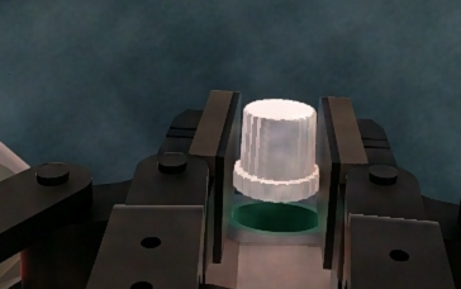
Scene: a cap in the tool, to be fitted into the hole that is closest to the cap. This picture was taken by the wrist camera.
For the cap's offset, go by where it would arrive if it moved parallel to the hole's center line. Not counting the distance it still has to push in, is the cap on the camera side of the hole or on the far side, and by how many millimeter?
On the camera side, 5 mm.
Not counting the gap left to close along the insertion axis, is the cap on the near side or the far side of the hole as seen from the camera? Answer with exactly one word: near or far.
near
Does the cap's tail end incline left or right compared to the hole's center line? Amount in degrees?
1° left
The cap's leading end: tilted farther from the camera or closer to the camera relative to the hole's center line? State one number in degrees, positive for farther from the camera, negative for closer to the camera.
8
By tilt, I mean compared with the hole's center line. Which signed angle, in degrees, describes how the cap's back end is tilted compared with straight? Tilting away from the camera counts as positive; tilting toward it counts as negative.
-8°
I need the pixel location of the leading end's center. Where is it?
(276, 184)
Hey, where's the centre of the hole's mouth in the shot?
(276, 216)
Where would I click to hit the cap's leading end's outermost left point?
(232, 182)
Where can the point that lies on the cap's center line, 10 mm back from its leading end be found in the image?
(278, 141)
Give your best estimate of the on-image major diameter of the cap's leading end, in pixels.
88
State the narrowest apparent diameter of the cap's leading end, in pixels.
36
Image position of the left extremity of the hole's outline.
(231, 213)
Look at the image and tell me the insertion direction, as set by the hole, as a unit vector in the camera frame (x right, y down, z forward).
[-0.07, 1.00, 0.07]
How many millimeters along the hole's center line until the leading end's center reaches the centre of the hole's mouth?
9 mm
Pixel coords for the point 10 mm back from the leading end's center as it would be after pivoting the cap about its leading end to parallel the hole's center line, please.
(279, 140)
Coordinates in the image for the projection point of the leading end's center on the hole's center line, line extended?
(279, 178)
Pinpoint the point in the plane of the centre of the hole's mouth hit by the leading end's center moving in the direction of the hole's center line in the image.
(273, 224)
